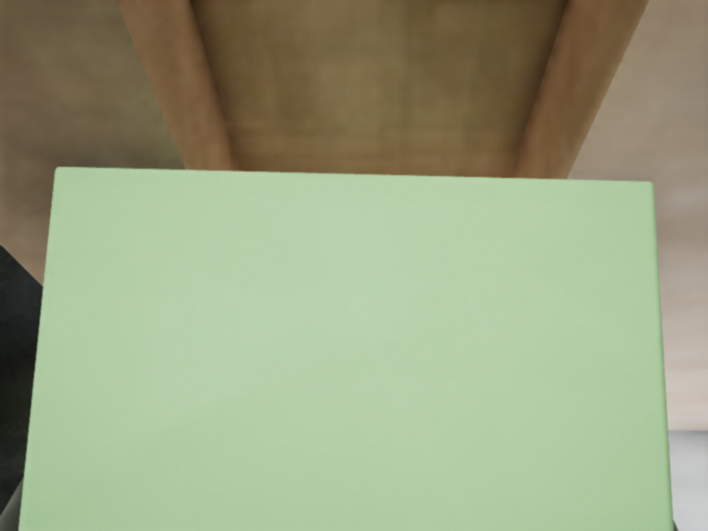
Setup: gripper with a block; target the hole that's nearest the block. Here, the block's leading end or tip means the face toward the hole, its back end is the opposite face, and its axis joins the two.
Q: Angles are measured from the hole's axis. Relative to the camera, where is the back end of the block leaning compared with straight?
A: Away from the camera
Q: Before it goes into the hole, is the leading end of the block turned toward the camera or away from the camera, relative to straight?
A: toward
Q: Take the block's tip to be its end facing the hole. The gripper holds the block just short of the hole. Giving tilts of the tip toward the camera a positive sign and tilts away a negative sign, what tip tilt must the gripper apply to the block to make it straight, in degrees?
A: -10.4°
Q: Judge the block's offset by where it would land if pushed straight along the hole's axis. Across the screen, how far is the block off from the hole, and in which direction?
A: 2.4 mm to the left
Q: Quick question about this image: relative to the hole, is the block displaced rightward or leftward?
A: It's displaced leftward.
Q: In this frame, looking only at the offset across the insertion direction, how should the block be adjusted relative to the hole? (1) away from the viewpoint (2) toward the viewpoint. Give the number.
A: 2
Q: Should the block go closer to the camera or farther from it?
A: Closer
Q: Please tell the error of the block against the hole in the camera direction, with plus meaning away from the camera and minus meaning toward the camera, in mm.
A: +2.3 mm
